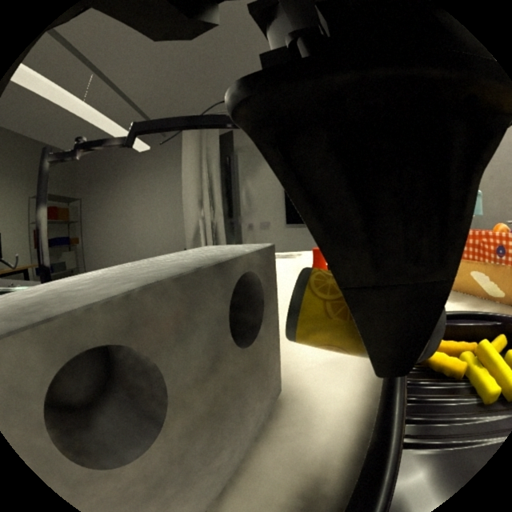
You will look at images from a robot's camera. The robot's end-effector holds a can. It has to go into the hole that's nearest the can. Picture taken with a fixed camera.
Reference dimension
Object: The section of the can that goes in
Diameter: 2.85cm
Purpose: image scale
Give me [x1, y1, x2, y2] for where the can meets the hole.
[210, 210, 390, 390]
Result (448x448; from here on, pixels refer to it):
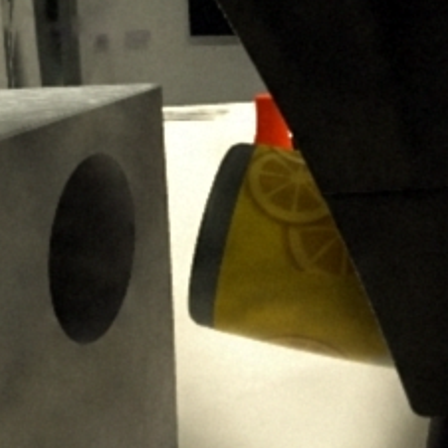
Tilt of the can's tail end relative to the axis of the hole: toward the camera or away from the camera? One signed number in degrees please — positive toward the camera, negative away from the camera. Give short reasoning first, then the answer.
If it were straight, the can would be seen about 77° from end-on
It's seen about 80° from end-on
Its tail end leans 80 - 77 = 3° away from the camera, so its leading end points toward the camera
Final answer: -3
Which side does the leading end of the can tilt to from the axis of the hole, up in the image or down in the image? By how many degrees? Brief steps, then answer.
Leading end at (216, 232)
10 mm back along its center line: (281, 247)
If it were straight, that would be at (283, 235)
The difference has a component of 11.4 px down in the image
At about 6.85 px/mm, that's 11.4 / 6.85 = 1.7 mm
Its tail end leans asin(1.7 / 10) = 10° that way, so its leading end points up in the image
Final answer: 10° up
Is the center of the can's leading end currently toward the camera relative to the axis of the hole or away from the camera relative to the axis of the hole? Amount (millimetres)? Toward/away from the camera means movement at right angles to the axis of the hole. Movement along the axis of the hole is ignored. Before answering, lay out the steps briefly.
Leading end at (216, 232), hole at (98, 249)
Gap along the axis ≈ 16.7 mm
Pushed straight in, it lands at (114, 225)
Its miss has a component of 13.8 px away from the camera
Scale that way ≈ 2.7 px/mm
Offset = 13.8 / 2.7 = 5.1 mm
Final answer: 5.1 mm away
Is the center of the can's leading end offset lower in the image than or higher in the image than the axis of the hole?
Higher
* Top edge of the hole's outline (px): (107, 154)
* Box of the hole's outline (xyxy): [48, 152, 135, 343]
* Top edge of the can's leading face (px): (237, 142)
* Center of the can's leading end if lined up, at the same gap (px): (206, 259)
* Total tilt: 10°
